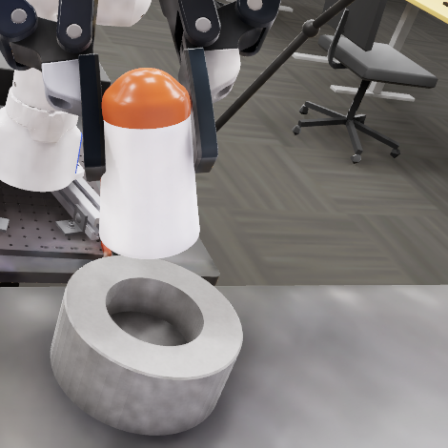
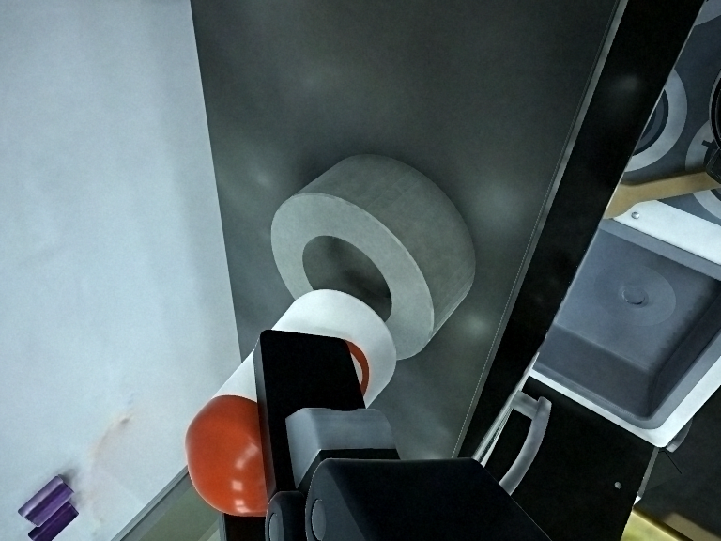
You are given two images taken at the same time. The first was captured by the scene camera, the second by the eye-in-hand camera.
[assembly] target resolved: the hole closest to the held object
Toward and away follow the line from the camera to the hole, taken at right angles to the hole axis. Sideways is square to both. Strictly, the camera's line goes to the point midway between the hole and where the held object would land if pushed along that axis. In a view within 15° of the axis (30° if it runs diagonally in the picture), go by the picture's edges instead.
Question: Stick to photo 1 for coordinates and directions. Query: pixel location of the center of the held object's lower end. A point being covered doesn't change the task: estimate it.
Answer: (149, 235)
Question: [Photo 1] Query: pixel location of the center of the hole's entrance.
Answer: (154, 310)
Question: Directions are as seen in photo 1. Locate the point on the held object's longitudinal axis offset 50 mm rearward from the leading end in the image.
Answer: (145, 100)
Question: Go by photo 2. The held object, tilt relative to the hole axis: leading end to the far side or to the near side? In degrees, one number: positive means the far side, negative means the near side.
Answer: 16.4
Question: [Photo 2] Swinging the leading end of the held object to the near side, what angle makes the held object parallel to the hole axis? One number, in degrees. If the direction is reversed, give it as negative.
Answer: 16.4
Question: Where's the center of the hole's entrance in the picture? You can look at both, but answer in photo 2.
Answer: (345, 283)
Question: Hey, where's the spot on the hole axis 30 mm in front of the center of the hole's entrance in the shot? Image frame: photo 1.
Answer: (177, 243)
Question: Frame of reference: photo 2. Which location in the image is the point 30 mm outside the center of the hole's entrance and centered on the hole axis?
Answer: (285, 339)
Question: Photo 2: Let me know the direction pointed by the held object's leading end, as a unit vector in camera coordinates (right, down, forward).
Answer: [0.42, -0.43, 0.80]
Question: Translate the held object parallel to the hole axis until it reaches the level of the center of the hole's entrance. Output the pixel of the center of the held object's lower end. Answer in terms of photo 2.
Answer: (383, 297)
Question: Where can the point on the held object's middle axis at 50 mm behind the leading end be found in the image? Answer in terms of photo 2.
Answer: (241, 460)
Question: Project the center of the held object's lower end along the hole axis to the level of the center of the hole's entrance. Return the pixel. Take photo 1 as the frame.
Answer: (134, 283)
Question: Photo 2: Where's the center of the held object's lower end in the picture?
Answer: (341, 341)
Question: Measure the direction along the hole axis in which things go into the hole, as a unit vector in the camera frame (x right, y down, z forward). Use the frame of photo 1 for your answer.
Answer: [-0.23, 0.82, 0.52]
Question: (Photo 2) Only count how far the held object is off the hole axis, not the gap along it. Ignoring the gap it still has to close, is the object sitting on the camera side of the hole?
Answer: Yes
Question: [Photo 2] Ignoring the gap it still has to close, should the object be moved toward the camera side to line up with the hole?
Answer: No
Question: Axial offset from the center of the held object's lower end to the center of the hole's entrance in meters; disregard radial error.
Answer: 0.0223 m
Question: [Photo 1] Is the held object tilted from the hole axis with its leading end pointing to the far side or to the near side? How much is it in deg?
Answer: Near side, 0.9 degrees
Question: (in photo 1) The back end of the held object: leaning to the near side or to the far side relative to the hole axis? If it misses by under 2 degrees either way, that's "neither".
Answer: neither
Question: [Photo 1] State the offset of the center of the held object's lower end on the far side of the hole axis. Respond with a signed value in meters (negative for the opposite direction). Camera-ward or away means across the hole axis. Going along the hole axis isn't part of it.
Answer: 0.0114
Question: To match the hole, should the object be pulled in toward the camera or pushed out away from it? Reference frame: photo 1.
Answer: Pulled in
